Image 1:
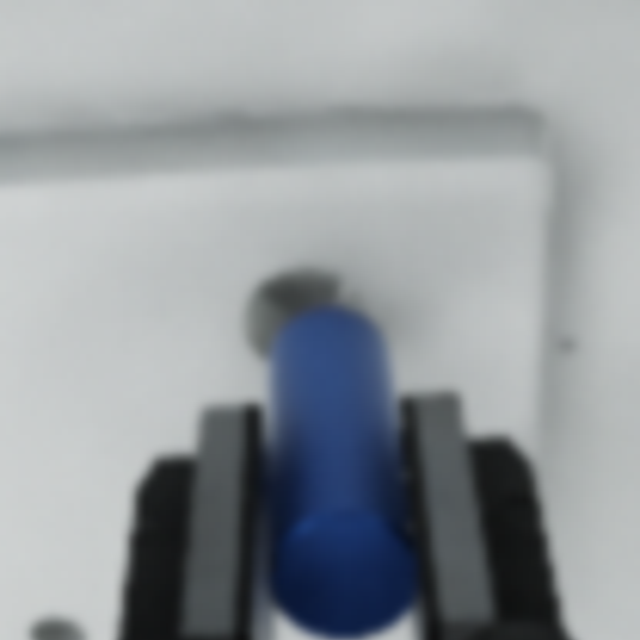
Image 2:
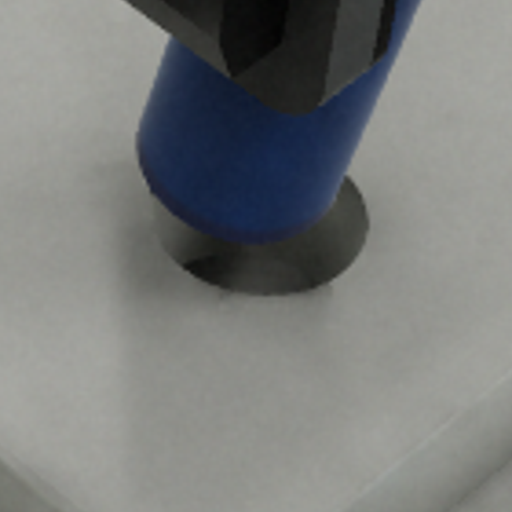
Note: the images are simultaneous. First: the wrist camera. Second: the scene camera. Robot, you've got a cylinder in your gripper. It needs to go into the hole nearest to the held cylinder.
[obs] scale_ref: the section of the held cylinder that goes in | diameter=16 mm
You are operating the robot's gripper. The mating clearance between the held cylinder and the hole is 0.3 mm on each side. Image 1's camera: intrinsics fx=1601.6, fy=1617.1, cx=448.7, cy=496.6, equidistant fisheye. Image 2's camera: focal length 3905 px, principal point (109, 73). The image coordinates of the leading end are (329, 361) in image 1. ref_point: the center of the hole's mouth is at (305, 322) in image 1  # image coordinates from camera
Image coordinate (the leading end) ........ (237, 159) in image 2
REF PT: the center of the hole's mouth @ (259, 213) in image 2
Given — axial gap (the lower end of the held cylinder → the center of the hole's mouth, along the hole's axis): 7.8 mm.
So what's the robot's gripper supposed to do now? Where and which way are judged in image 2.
Tilt the cylinder's tail end 9° left and 8° farther from the camera, pivoting on its leading end. Shift the cylinder 2 mm right and 2 mm farther from the camera. Then slide it straight in.
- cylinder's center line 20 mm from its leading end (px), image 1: (334, 436)
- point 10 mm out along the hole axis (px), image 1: (306, 370)
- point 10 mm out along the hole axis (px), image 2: (271, 123)
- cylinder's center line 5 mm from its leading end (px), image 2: (252, 121)
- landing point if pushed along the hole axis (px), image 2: (228, 229)
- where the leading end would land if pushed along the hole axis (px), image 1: (328, 324)

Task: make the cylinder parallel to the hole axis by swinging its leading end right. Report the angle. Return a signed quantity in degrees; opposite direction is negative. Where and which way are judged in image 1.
+1

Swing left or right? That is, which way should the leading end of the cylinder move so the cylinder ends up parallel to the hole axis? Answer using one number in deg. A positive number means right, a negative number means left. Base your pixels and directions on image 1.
+1
